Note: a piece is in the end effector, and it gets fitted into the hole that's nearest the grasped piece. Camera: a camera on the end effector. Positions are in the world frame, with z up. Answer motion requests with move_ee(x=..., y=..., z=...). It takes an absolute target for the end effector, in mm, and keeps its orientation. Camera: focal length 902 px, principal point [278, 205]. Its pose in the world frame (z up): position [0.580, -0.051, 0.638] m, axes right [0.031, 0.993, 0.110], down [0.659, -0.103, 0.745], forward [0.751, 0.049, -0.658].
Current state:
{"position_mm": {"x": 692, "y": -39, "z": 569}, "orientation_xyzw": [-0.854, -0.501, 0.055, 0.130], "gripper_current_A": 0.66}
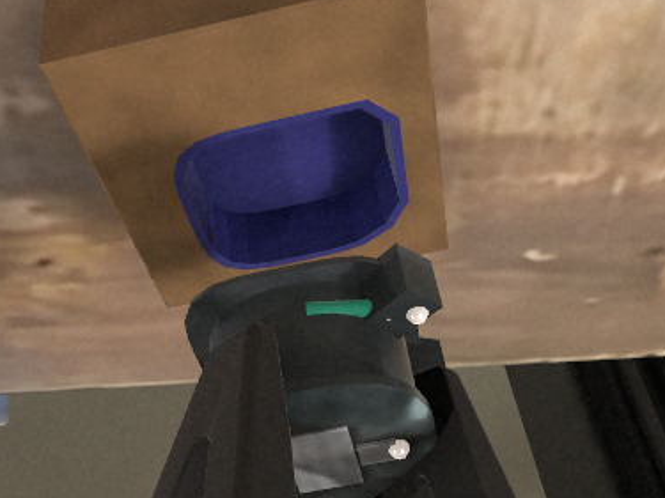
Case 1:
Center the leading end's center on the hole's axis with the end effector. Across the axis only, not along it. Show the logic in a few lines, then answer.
Now at {"x": 692, "y": -39, "z": 569}
Move by {"x": 8, "y": 1, "z": 0}
x: 692 + 8 = 700
y: -39 + 1 = -38
z: 569 + 0 = 569
Final answer: move_ee(x=700, y=-38, z=569)
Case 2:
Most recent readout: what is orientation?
[-0.854, -0.501, 0.055, 0.130]
